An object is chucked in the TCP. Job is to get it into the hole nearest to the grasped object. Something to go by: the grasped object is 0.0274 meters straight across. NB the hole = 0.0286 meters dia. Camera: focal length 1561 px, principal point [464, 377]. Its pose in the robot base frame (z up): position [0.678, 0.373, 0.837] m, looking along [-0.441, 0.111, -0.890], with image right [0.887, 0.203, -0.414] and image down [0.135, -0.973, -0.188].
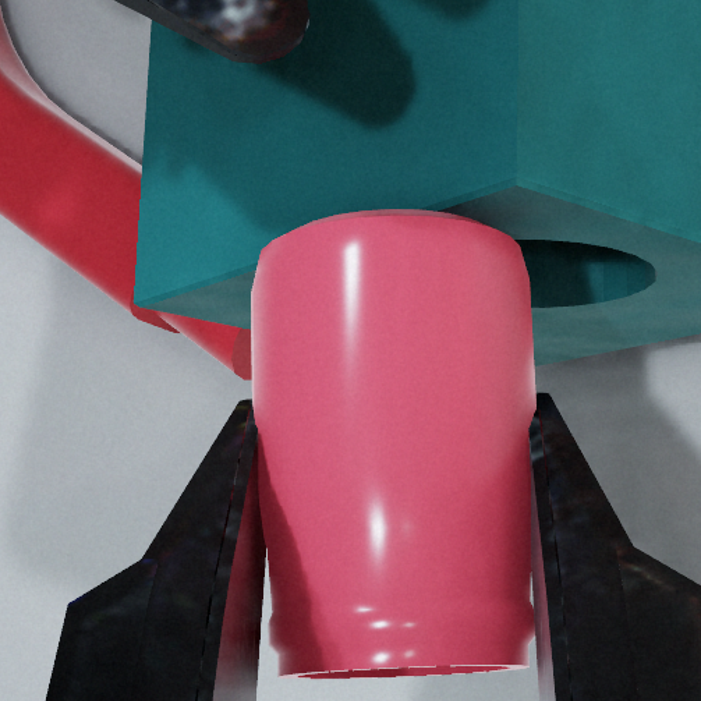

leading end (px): [389, 243]
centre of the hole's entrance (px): [527, 276]
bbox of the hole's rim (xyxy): [397, 239, 657, 307]
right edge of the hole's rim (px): [657, 279]
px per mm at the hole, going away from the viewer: 2.4
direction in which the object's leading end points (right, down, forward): [-0.04, -0.97, 0.22]
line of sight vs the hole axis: 75 degrees
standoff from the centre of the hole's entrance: 1.7 mm
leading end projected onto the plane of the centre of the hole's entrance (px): [390, 227]
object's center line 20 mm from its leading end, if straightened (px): [383, 442]
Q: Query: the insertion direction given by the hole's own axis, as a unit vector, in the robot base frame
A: [-0.20, 0.98, 0.00]
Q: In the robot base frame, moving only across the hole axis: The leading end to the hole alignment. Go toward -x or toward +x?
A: +x
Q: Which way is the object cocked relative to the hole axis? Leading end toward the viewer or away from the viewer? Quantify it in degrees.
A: 1 degree away
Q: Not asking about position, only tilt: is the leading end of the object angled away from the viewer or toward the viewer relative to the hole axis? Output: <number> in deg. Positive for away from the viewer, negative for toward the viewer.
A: 1
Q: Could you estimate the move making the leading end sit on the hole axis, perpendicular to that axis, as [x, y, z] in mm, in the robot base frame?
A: [5.6, 1.2, -22.0]
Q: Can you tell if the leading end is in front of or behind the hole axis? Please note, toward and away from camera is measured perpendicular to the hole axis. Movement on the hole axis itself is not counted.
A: in front
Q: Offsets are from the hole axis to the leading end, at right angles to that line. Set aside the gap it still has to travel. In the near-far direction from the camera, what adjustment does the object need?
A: Move it farther from the camera.
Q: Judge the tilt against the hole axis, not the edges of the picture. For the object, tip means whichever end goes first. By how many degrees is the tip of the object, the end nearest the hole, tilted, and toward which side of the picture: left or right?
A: 4° to the left
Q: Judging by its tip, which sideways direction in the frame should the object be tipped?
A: Right
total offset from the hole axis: 22.7 mm
